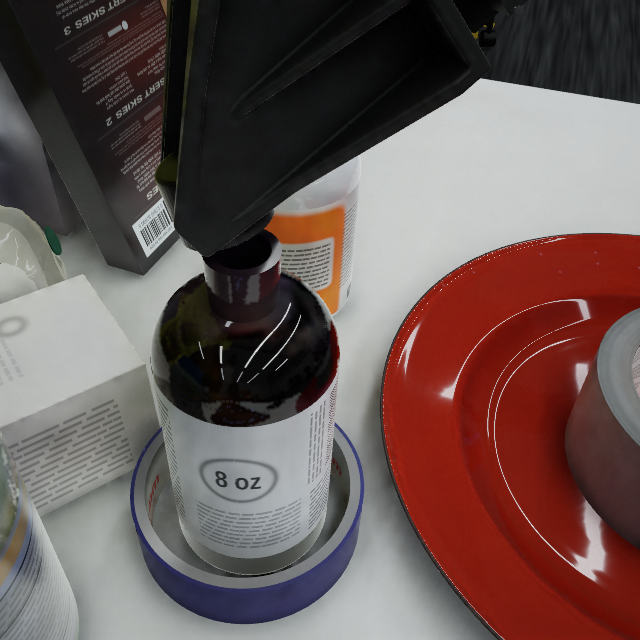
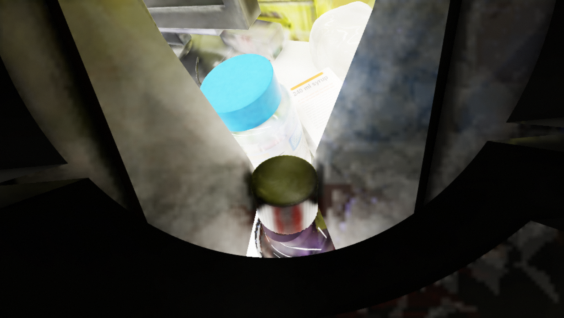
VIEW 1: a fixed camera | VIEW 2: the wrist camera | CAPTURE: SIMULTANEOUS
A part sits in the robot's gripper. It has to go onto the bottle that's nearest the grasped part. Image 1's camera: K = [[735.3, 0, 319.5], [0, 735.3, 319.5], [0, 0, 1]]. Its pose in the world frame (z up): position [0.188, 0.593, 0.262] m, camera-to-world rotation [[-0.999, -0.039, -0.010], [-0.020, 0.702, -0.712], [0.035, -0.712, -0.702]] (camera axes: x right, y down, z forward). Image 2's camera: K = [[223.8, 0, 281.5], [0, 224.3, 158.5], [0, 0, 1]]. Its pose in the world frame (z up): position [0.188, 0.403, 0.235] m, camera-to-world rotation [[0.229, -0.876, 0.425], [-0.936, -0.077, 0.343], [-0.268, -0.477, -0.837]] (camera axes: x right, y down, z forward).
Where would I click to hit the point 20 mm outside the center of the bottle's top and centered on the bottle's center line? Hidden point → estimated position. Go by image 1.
(238, 188)
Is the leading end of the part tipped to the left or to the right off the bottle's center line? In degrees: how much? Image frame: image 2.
left, 11 deg
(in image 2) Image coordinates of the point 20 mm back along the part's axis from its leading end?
(284, 177)
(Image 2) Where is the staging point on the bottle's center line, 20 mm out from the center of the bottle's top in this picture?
(270, 204)
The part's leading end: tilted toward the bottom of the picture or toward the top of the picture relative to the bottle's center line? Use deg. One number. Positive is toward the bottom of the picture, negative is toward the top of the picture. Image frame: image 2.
16
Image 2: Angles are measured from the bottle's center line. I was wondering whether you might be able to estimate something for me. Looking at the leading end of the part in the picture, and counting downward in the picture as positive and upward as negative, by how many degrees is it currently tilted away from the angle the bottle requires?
+16°
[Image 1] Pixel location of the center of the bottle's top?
(241, 249)
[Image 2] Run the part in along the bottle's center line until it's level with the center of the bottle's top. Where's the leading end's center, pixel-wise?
(290, 210)
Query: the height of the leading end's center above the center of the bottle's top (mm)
6.7 mm
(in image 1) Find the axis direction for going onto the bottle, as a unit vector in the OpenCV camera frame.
[-0.03, 0.71, 0.70]
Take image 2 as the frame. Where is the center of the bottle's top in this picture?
(283, 217)
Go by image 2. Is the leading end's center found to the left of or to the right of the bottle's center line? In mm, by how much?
right, 3.4 mm
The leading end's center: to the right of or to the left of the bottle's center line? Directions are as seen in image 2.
right
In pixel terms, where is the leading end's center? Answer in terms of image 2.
(287, 206)
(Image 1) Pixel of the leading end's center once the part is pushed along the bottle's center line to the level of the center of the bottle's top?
(229, 243)
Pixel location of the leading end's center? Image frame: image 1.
(228, 223)
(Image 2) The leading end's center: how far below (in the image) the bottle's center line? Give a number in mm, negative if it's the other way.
-2.9
